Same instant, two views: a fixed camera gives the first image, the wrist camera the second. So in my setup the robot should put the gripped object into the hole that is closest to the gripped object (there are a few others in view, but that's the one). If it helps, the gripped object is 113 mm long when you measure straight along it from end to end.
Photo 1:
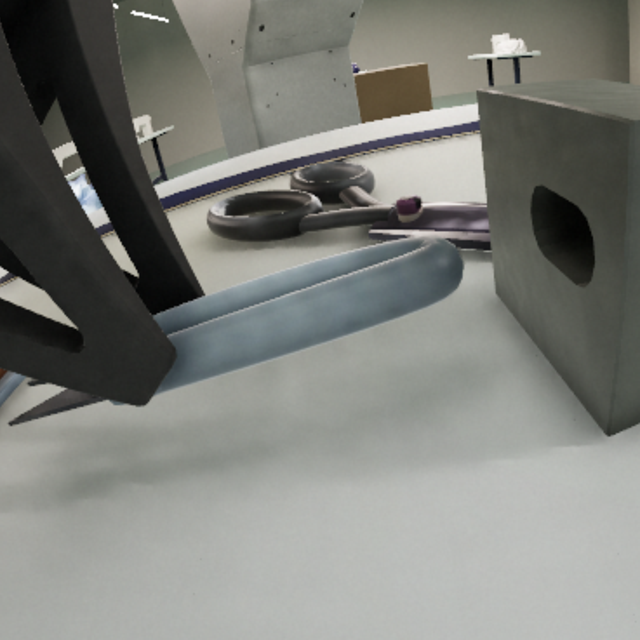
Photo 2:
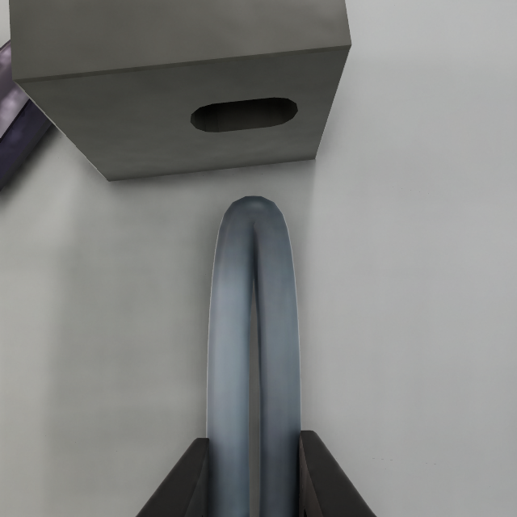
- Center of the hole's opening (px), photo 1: (559, 233)
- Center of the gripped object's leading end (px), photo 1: (462, 259)
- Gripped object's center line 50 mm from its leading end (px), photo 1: (200, 337)
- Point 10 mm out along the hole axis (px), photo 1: (508, 245)
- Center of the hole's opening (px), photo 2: (244, 115)
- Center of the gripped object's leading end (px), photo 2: (253, 195)
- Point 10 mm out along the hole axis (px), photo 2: (249, 158)
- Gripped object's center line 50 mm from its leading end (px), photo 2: (253, 428)
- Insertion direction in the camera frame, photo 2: [-0.11, -0.98, 0.16]
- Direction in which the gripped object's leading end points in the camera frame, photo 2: [0.00, -1.00, 0.09]
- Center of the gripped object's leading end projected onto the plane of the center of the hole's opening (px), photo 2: (244, 117)
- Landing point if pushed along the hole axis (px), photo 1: (559, 236)
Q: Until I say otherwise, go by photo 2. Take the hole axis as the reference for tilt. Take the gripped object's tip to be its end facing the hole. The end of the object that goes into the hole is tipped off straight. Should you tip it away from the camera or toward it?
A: away
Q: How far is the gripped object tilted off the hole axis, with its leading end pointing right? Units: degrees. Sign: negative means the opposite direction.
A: +6
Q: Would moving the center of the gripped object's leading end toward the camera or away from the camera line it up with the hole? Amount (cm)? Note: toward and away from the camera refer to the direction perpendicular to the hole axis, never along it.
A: Toward, 0.06 cm
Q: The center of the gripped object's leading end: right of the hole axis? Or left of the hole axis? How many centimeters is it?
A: Left, 0.01 cm
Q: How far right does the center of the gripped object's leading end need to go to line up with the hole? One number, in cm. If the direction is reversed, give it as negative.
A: +0.01
